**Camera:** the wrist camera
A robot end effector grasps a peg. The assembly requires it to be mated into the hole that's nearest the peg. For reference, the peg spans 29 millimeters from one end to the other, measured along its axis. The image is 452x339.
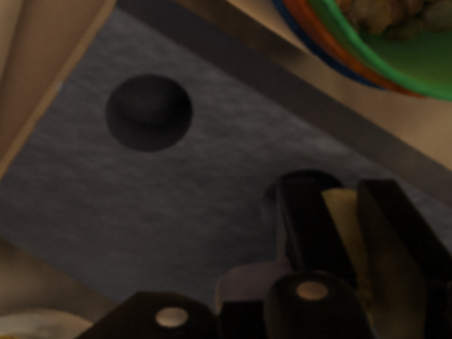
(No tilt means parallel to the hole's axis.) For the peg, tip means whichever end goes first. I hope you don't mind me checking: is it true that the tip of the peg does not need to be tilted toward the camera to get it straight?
Yes
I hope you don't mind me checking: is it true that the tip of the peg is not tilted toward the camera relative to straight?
No
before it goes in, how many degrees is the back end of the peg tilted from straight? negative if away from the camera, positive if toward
-8.8°
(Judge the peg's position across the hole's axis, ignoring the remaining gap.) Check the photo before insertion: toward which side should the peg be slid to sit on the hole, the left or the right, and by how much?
The left, 5.5 mm
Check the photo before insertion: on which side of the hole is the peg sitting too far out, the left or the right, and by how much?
The right, 5.5 mm
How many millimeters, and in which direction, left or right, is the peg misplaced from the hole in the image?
5.5 mm, right
